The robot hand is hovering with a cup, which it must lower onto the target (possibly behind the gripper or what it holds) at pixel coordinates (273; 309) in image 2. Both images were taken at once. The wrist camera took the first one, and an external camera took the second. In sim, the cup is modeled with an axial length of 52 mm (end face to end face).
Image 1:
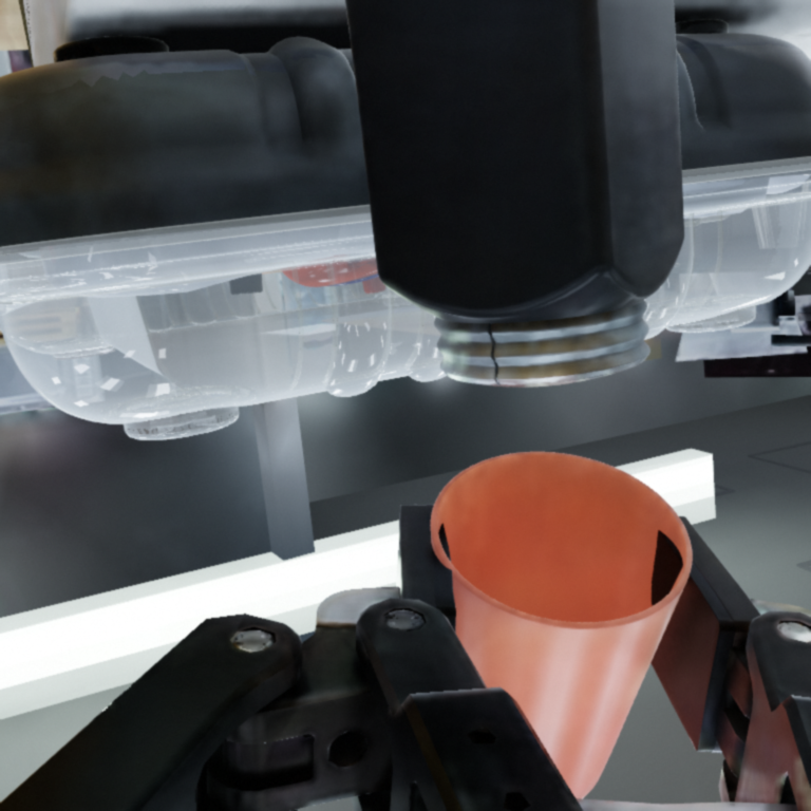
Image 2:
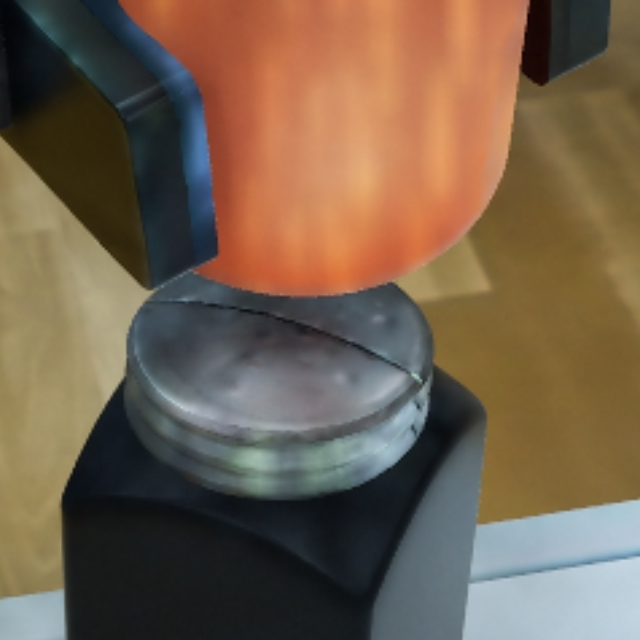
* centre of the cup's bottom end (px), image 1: (561, 526)
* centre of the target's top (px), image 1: (546, 380)
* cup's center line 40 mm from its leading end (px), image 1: (530, 699)
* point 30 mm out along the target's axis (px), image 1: (561, 571)
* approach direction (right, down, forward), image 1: [-0.10, -0.98, -0.19]
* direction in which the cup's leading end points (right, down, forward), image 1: [0.05, -0.83, -0.55]
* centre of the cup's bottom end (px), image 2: (290, 114)
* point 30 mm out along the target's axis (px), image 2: (273, 46)
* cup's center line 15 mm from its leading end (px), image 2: (308, 16)
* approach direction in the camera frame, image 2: [0.07, 0.77, 0.64]
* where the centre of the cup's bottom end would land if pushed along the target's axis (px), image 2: (289, 316)
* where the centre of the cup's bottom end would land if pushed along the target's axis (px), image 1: (549, 378)
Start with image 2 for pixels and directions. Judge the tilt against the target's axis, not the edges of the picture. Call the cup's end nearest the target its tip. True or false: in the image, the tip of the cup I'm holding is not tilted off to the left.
False
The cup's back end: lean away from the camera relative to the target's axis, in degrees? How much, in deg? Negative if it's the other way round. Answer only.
-23
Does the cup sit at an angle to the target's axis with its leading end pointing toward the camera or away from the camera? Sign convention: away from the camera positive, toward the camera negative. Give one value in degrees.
23
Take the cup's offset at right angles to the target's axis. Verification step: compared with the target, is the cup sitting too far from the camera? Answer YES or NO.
NO
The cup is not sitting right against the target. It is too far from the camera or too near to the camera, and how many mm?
Too near to the camera, by 1.1 mm.
